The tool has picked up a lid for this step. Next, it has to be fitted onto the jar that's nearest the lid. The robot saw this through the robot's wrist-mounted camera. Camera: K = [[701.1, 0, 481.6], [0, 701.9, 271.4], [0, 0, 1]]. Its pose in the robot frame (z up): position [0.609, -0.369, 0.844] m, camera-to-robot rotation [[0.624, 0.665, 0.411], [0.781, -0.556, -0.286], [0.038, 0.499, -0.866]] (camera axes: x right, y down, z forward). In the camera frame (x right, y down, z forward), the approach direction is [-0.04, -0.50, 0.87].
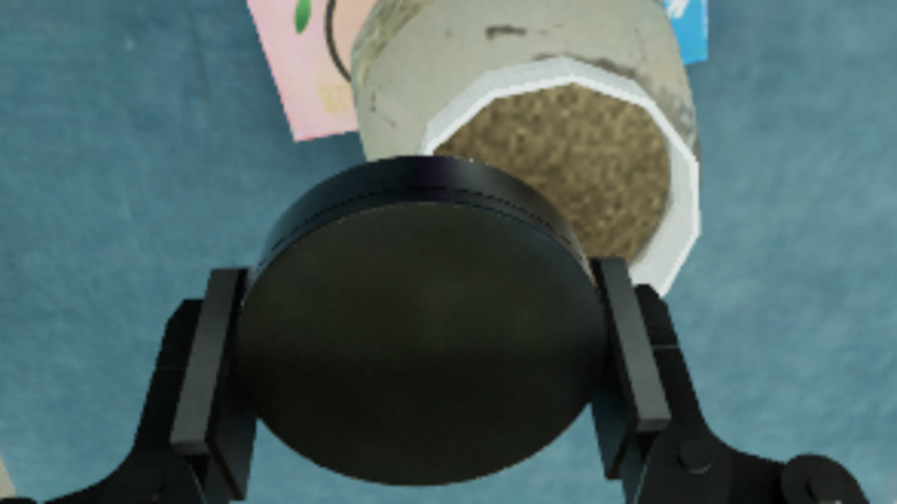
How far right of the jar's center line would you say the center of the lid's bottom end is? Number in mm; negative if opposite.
-26.8
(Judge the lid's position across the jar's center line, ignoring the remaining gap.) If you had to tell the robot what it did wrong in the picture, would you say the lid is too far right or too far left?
I'd say it's too far left.
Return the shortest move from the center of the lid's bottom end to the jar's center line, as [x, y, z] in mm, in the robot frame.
[5.2, 28.7, 0.0]
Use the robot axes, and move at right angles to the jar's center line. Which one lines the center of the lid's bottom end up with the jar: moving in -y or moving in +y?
+y
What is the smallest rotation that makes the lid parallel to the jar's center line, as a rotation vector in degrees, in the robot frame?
[0, -5, 0]
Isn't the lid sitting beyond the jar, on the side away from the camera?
Yes
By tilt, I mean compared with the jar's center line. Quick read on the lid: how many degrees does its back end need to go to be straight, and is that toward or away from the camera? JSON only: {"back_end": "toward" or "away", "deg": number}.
{"back_end": "toward", "deg": 4}
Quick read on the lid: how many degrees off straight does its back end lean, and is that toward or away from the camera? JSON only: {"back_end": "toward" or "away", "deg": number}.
{"back_end": "away", "deg": 4}
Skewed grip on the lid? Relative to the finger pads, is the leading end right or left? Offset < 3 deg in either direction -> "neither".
neither
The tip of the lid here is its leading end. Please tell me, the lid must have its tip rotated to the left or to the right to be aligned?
To the right.
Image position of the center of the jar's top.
[554, 225]
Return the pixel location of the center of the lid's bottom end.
[424, 307]
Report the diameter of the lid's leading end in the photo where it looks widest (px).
337
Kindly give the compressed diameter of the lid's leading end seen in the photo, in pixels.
271
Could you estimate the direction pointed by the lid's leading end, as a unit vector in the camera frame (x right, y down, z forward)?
[-0.09, -0.55, 0.83]
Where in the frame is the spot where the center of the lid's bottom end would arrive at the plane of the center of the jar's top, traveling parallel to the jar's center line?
[425, 288]
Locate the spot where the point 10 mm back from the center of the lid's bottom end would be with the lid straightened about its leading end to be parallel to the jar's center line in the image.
[422, 337]
